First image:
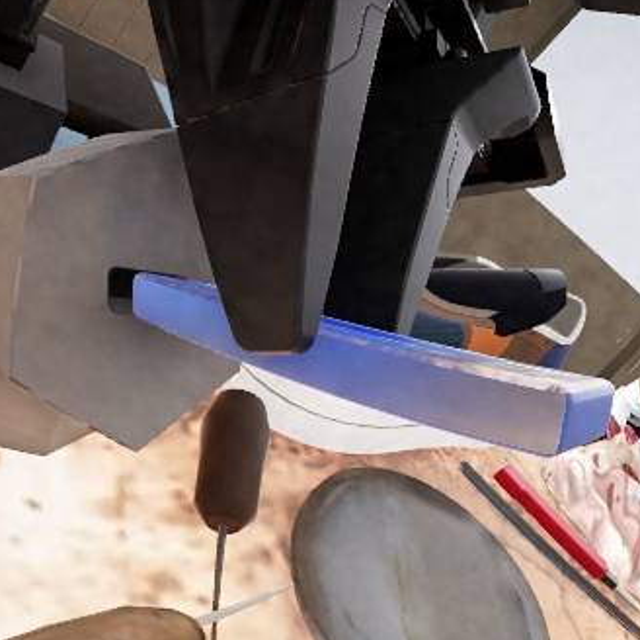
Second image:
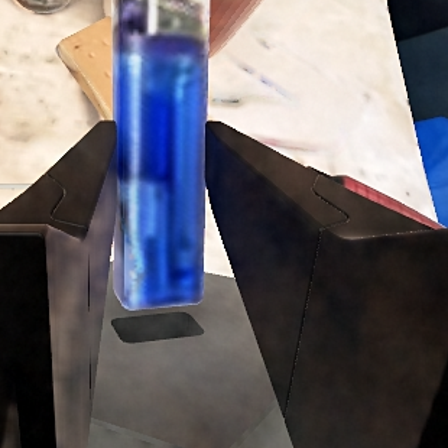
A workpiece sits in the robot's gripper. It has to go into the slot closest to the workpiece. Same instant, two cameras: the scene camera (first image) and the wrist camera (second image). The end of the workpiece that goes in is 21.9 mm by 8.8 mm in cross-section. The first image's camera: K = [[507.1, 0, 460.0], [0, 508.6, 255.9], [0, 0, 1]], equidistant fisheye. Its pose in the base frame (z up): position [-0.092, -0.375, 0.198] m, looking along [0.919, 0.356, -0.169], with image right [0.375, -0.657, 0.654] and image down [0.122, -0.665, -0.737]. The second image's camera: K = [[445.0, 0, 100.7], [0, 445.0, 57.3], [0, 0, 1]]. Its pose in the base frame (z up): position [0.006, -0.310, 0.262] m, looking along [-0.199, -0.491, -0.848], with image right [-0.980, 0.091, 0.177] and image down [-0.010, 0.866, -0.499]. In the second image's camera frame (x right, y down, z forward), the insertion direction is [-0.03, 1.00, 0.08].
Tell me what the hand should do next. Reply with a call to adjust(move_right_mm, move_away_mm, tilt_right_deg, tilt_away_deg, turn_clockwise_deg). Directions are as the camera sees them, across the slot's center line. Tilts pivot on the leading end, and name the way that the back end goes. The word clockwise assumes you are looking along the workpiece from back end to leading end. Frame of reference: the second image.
adjust(0.0, 0.5, 2, 0, -2)
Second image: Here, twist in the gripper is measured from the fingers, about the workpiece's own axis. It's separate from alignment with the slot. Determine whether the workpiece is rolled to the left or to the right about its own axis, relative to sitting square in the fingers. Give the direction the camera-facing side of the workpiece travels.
Right
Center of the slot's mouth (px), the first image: [150, 294]
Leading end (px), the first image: [170, 298]
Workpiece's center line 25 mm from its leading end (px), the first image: [255, 327]
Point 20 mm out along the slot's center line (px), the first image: [206, 313]
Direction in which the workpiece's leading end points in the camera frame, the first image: [-0.92, -0.14, 0.37]
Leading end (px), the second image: [157, 300]
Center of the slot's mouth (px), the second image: [156, 326]
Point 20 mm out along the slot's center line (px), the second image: [159, 250]
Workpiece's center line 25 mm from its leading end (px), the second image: [158, 203]
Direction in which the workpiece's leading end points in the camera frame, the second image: [0.00, 1.00, 0.07]
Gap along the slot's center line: 7.4 mm
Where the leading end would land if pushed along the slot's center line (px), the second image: [156, 327]
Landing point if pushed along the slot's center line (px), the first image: [151, 292]
